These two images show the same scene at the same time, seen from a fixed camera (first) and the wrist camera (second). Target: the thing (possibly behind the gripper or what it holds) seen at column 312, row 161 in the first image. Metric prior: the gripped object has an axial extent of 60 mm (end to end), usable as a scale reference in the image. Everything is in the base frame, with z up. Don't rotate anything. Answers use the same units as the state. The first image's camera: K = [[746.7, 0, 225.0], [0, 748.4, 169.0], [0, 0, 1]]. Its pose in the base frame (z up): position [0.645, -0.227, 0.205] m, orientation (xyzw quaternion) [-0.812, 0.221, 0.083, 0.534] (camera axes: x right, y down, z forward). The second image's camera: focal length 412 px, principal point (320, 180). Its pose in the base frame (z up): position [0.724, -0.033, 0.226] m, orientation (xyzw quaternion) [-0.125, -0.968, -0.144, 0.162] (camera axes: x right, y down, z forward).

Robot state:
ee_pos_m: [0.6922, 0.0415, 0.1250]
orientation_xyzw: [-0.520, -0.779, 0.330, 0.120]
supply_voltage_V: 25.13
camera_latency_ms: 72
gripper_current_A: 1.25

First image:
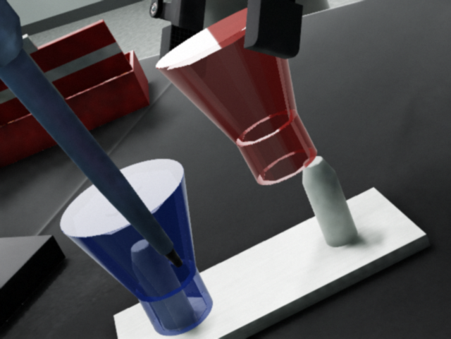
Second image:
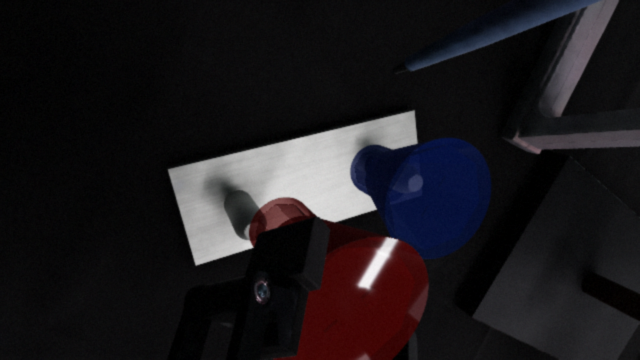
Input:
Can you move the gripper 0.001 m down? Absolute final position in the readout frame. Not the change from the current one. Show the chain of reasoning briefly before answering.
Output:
Now at [0.6922, 0.0415, 0.1250]
Move by [0.0000, 0.0000, -0.0010]
x: 0.6922 + 0.0000 = 0.6922
y: 0.0415 + 0.0000 = 0.0415
z: 0.1250 - 0.0010 = 0.1240
So: [0.6922, 0.0415, 0.1240]
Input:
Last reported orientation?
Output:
[-0.520, -0.779, 0.330, 0.120]
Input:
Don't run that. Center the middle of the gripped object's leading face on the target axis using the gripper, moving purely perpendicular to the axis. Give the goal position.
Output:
[0.7024, 0.0406, 0.1250]
